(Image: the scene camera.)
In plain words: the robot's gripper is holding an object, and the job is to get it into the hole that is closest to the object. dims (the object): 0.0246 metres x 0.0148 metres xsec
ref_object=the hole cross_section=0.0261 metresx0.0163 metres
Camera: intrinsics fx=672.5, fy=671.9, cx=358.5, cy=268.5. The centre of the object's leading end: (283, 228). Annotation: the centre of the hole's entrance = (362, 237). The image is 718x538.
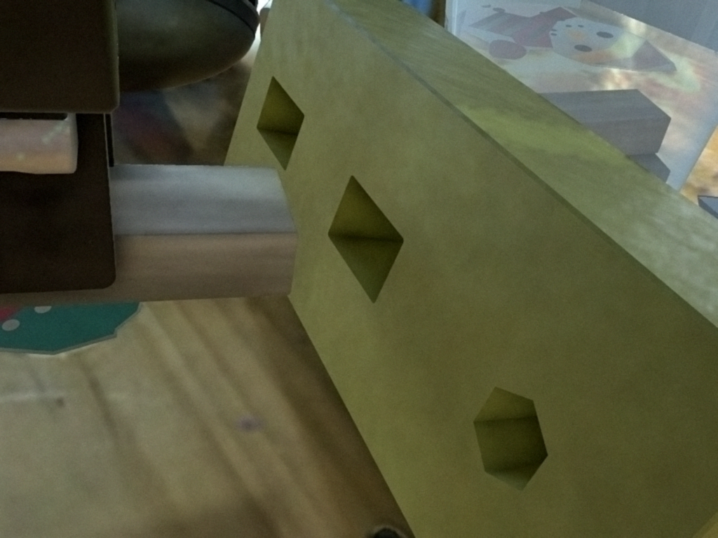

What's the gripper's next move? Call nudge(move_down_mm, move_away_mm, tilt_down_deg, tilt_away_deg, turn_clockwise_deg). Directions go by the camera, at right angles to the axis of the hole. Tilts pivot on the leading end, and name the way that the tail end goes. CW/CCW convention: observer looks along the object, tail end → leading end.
nudge(0.1, -0.1, -6, -13, -1)
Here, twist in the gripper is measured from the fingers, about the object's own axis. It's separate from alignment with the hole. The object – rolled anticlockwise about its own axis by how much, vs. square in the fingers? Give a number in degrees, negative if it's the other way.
2.8
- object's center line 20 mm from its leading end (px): (180, 230)
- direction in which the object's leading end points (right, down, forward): [0.95, -0.03, 0.32]
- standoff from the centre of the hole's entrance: 18.7 mm
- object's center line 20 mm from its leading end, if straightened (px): (185, 219)
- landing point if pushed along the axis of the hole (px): (362, 236)
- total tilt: 14.8°
